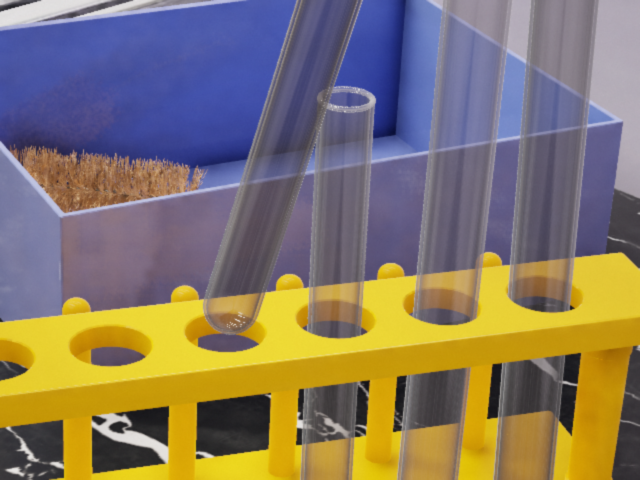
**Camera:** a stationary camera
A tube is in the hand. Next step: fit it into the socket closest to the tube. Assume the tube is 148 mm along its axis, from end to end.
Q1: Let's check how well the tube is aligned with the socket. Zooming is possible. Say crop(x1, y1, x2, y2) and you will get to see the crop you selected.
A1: crop(10, 130, 350, 470)
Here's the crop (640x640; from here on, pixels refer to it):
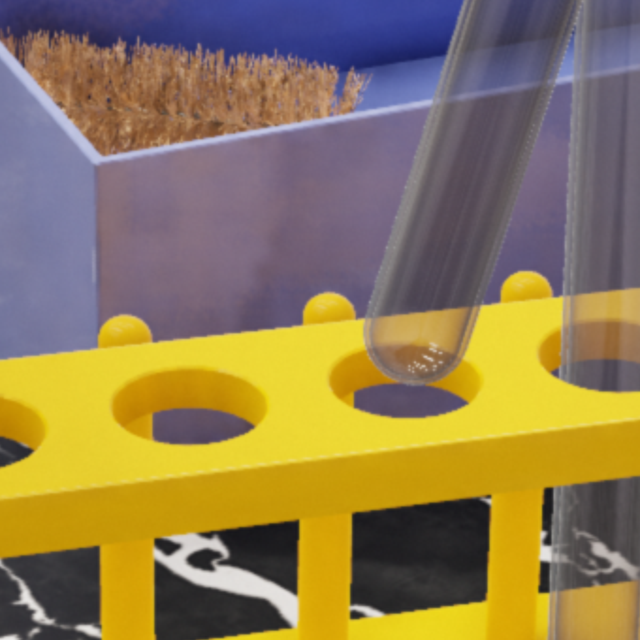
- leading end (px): (403, 374)
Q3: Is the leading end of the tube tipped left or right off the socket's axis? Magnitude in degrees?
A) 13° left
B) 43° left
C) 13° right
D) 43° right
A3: A
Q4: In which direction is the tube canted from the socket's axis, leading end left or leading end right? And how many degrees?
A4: left, 13°
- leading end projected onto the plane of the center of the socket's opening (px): (402, 409)
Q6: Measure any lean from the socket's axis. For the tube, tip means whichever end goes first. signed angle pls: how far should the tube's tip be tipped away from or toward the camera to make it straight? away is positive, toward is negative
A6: -6°
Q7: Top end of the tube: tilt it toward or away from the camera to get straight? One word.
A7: away
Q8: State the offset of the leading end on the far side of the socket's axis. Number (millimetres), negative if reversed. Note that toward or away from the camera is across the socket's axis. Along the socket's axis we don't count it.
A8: -9.0
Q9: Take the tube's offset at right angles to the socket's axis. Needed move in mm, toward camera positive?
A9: -9.0 mm
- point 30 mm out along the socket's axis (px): (410, 194)
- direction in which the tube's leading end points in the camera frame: [-0.28, 0.82, 0.51]
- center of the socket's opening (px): (405, 379)
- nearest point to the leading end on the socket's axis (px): (406, 343)
